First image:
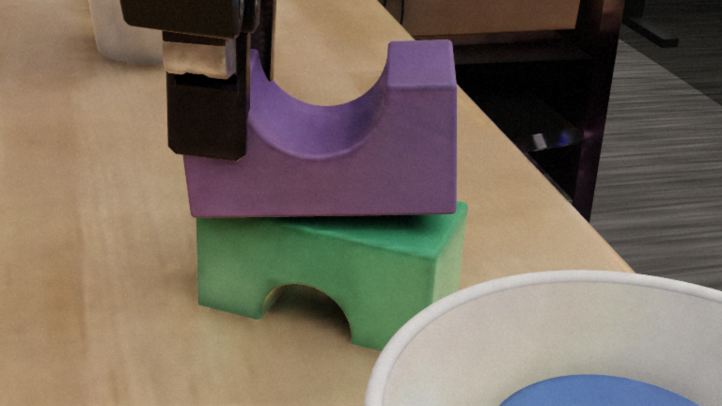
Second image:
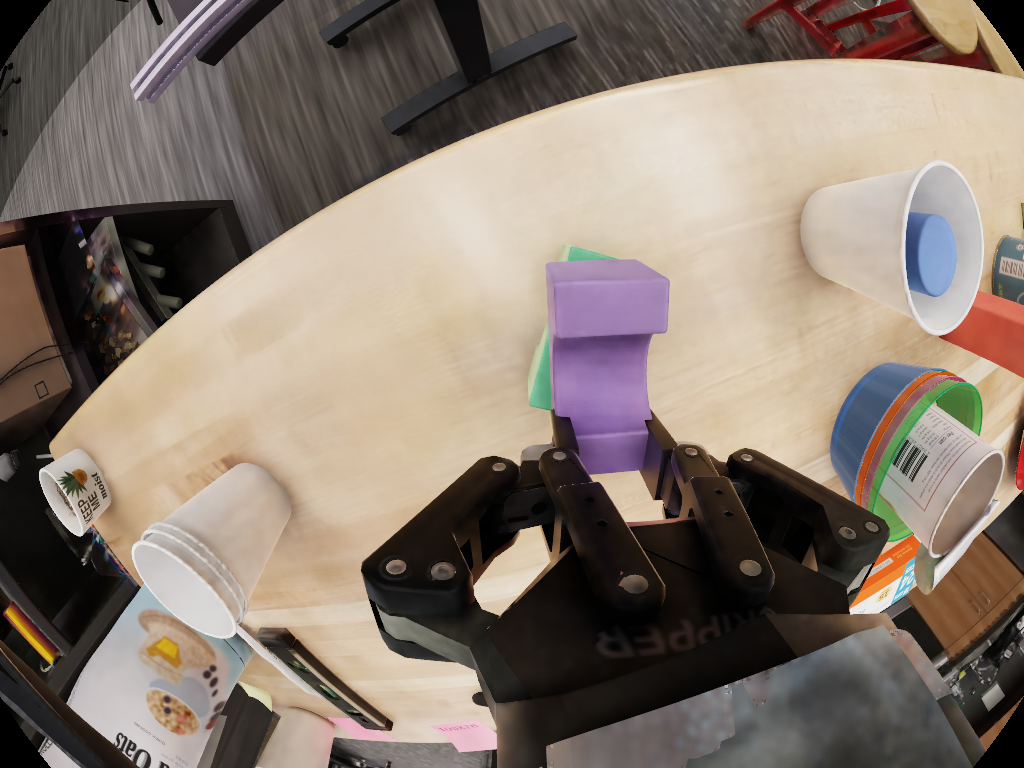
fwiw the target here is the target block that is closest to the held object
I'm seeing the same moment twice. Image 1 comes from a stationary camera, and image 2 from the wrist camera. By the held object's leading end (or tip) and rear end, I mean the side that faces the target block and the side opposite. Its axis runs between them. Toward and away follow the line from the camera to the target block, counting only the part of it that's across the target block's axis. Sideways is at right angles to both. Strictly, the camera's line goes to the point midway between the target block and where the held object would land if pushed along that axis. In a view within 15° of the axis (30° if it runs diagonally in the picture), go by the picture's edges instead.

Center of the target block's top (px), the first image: [333, 201]
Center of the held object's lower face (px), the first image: [327, 187]
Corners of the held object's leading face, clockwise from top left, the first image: [213, 162], [452, 158], [456, 216], [190, 219]
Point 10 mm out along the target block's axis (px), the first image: [335, 171]
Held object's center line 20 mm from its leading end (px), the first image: [323, 125]
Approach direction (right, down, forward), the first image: [-0.05, 0.89, 0.46]
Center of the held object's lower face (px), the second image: [593, 347]
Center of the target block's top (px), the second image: [589, 339]
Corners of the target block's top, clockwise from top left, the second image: [571, 245], [653, 269], [603, 423], [527, 406]
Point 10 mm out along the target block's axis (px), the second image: [593, 346]
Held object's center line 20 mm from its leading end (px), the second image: [601, 366]
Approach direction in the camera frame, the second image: [0.03, -0.36, 0.93]
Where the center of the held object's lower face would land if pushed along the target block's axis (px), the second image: [591, 344]
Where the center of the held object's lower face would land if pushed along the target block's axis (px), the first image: [326, 202]

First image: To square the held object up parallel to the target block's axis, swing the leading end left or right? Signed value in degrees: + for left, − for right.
5

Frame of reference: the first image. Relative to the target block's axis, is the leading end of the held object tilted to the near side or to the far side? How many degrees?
0 deg

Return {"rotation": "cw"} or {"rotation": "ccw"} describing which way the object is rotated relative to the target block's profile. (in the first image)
{"rotation": "ccw"}

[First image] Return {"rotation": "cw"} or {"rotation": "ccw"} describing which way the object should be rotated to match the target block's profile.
{"rotation": "cw"}
